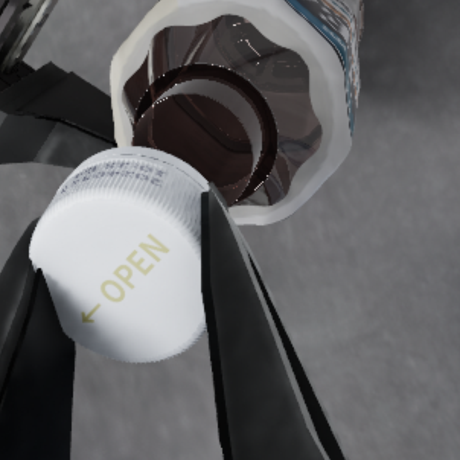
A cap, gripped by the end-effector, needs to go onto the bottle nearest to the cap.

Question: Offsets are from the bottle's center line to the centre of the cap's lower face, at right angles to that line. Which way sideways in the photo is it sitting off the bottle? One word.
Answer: left
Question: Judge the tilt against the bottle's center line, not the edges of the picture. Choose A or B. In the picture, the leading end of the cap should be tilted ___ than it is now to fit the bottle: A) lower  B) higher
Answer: A
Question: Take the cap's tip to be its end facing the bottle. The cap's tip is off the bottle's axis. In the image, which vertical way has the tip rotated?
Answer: Up
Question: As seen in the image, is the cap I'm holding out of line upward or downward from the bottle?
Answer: downward
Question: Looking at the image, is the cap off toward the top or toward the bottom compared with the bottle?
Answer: It's off toward the bottom of the image.
